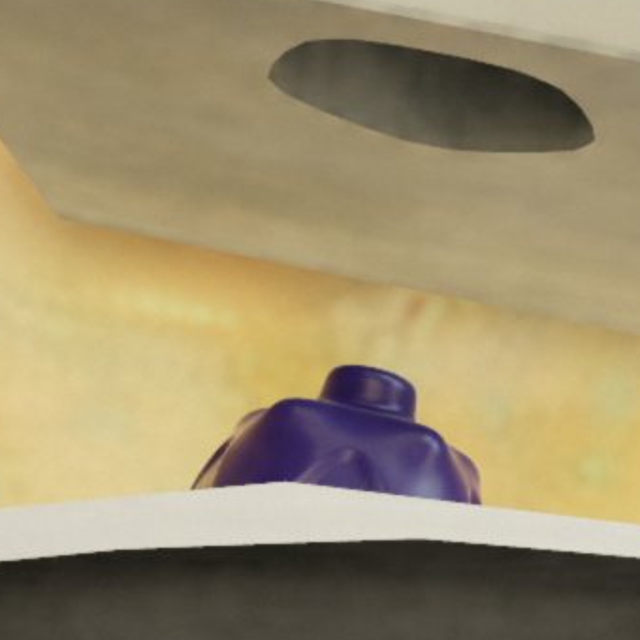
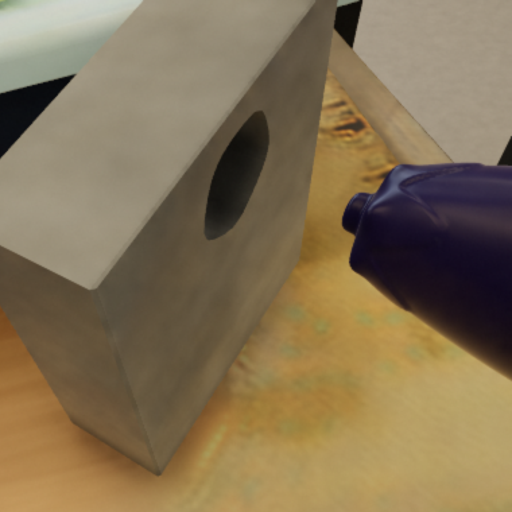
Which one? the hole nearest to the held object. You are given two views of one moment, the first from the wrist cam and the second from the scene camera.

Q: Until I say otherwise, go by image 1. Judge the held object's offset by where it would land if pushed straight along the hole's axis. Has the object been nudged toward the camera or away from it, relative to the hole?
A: Toward it
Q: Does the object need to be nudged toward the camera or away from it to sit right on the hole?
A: Away from it
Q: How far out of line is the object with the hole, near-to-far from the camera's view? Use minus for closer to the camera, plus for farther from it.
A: -1.9 mm
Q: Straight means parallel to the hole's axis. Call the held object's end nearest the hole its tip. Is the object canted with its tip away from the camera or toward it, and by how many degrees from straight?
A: Tip away from the camera, 2.6°
